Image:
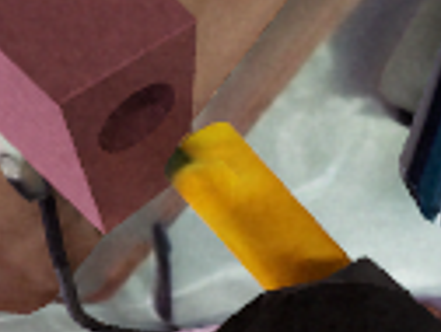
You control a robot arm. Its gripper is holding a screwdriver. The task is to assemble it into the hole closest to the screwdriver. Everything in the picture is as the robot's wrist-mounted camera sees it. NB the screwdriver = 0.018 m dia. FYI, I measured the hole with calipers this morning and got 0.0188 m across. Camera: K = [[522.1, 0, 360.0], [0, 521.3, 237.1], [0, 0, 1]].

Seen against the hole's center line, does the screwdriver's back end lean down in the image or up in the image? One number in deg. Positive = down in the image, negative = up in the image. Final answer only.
4

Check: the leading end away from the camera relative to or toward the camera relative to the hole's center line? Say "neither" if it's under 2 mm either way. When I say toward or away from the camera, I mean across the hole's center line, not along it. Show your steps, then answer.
Leading end at [184, 135], hole at [138, 118]
Gap along the axis ≈ 5.9 mm
Pushed straight in, it lands at [164, 116]
Its miss has a component of 16.4 px away from the camera
Scale that way ≈ 2.08 px/mm
Offset = 16.4 / 2.08 = 7.9 mm
Final answer: Away

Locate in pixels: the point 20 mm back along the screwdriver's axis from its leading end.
[244, 202]

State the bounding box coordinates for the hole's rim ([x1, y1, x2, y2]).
[98, 82, 175, 152]

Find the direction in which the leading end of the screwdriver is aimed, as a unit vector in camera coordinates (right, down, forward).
[-0.67, -0.74, 0.08]
